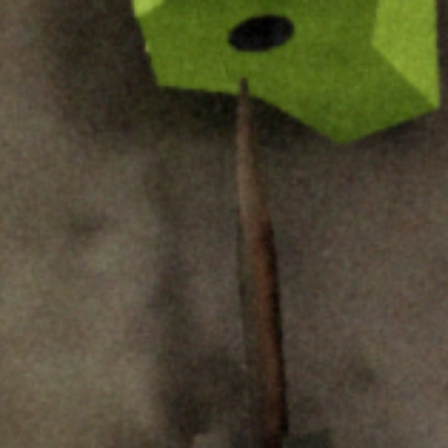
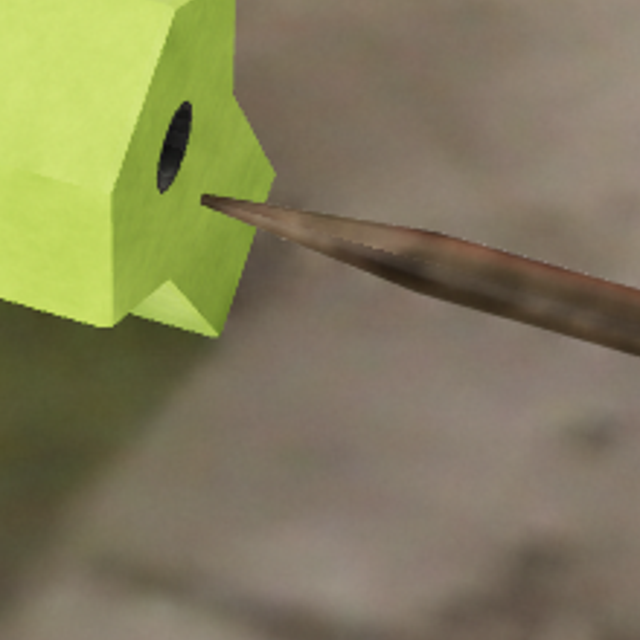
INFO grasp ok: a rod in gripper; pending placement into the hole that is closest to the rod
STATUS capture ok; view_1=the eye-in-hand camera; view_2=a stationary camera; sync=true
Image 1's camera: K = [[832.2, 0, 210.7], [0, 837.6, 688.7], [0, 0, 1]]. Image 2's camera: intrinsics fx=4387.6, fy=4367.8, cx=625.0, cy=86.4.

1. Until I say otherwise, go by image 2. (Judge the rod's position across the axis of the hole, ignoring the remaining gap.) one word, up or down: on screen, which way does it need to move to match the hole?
up
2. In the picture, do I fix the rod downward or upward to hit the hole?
Fix it upward in the picture.
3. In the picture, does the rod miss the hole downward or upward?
It misses downward in the picture.
